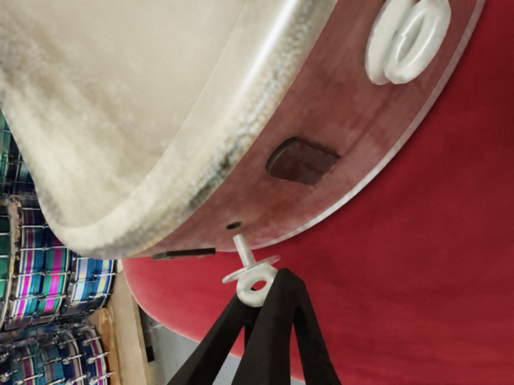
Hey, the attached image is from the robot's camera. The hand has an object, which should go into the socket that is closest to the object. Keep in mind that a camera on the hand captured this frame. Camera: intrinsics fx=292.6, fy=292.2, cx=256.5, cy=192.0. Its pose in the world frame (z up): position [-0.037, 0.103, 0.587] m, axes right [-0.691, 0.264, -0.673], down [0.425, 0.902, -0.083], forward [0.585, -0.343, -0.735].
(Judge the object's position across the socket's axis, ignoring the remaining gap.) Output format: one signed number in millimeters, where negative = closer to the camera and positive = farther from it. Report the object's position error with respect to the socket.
6.7

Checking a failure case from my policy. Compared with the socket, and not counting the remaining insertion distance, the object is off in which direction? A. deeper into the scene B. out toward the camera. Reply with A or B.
A

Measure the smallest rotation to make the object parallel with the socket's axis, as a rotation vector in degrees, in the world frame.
[6, 0, 0]

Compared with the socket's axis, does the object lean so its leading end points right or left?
left

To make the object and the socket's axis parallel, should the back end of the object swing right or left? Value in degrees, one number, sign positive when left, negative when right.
4

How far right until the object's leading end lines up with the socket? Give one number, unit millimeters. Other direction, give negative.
-0.6

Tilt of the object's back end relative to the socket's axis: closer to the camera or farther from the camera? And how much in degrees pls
farther, 4°

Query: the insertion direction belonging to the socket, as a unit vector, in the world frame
[0.07, -1.00, 0.00]
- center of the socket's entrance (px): [234, 226]
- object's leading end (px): [238, 235]
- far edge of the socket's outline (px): [234, 228]
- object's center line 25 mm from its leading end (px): [259, 289]
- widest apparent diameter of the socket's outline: 14 px
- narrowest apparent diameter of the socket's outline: 4 px
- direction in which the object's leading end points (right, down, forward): [-0.39, -0.87, 0.31]
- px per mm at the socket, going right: 2.3
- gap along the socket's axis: 2.8 mm
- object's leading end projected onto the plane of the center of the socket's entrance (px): [236, 230]
